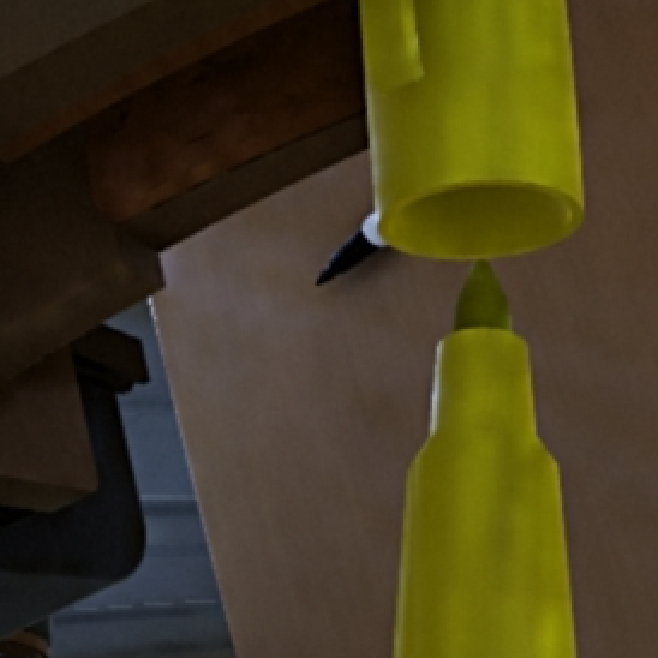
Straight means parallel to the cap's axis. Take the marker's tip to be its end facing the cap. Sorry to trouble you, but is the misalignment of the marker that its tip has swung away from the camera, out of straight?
Yes

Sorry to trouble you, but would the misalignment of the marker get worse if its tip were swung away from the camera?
Yes

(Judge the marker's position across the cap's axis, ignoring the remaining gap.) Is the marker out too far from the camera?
No

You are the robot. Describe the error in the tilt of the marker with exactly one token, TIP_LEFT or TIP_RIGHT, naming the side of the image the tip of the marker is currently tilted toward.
TIP_RIGHT

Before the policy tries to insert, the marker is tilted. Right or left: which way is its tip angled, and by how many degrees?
Right, 3 degrees
